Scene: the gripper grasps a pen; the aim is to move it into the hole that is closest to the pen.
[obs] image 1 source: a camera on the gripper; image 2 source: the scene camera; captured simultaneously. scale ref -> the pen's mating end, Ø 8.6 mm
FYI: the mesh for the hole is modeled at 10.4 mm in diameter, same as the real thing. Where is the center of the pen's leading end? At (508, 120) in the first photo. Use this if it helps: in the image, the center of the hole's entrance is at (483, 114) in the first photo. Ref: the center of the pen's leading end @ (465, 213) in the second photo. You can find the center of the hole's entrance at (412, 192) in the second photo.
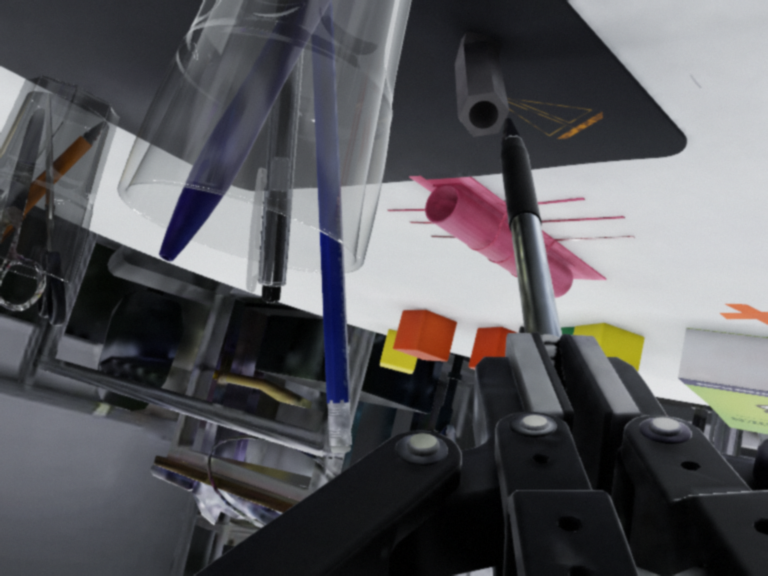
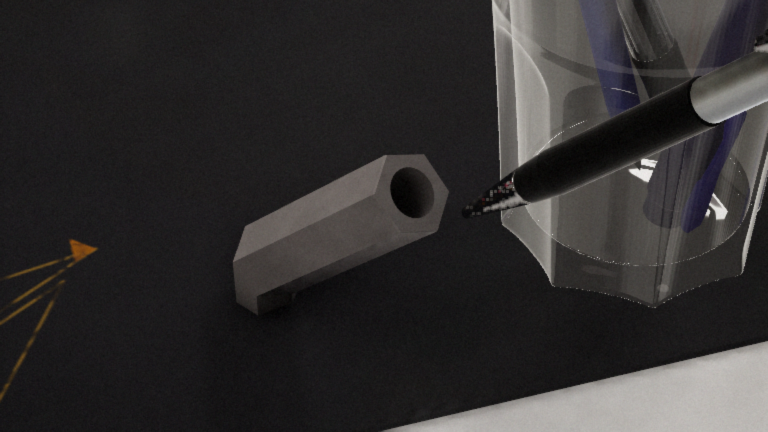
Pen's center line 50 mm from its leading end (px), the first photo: (520, 192)
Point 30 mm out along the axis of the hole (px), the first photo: (488, 150)
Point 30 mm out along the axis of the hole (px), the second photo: (502, 150)
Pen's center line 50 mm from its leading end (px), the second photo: (635, 134)
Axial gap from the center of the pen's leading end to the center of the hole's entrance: 16.6 mm
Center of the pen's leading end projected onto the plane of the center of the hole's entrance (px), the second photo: (416, 234)
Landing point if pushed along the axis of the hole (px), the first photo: (504, 102)
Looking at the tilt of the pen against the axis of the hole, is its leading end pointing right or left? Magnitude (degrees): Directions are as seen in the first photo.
Right, 1°
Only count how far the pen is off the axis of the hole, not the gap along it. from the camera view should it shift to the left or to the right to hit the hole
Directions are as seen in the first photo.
to the left
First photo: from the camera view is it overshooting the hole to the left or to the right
to the right
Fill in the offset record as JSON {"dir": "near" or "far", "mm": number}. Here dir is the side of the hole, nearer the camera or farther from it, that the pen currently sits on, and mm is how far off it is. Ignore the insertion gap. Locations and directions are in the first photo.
{"dir": "near", "mm": 3.2}
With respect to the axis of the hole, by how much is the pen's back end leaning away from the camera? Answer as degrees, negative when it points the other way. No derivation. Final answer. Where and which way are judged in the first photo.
1
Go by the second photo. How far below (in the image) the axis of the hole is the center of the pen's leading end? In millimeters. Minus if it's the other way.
7.9
